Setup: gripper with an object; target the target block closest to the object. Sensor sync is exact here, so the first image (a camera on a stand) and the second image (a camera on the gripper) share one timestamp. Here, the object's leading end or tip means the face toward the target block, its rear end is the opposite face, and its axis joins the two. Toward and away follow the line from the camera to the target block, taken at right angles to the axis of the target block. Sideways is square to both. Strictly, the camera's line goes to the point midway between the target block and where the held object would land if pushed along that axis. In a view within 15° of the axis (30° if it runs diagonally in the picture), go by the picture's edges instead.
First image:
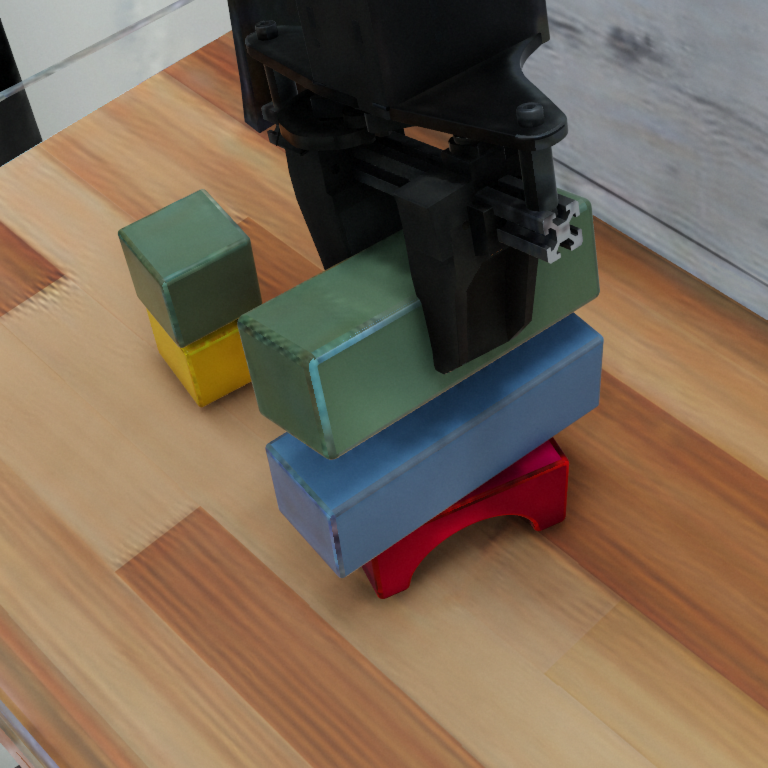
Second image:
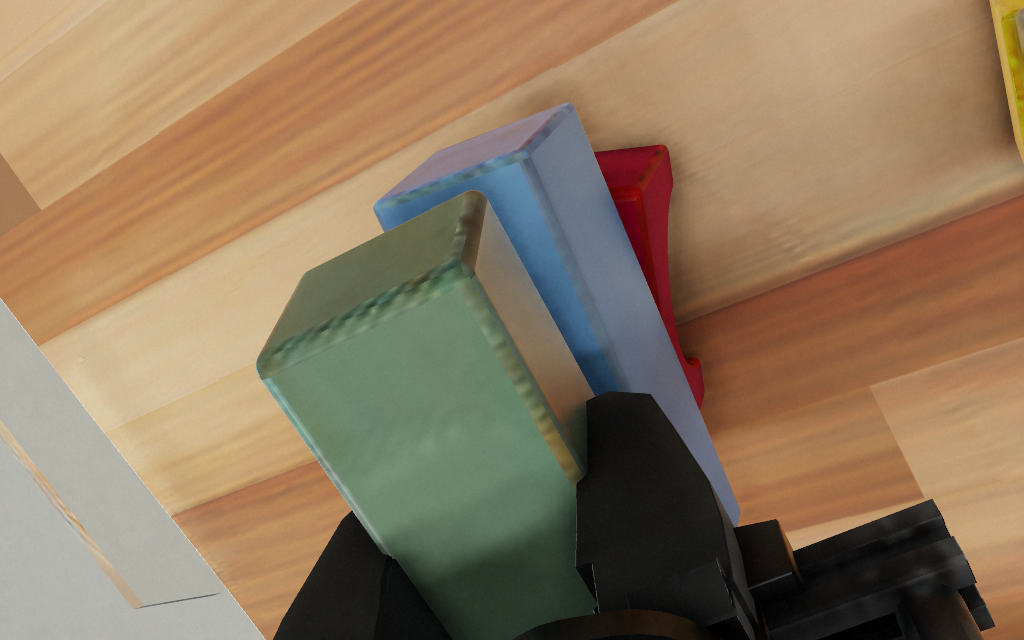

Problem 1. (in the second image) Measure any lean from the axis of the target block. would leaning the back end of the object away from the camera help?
yes
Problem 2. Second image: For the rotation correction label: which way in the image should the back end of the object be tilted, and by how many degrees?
Left, 13.8°
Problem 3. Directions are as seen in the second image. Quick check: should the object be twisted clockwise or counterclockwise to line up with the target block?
clockwise
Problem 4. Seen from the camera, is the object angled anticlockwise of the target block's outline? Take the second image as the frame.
Yes
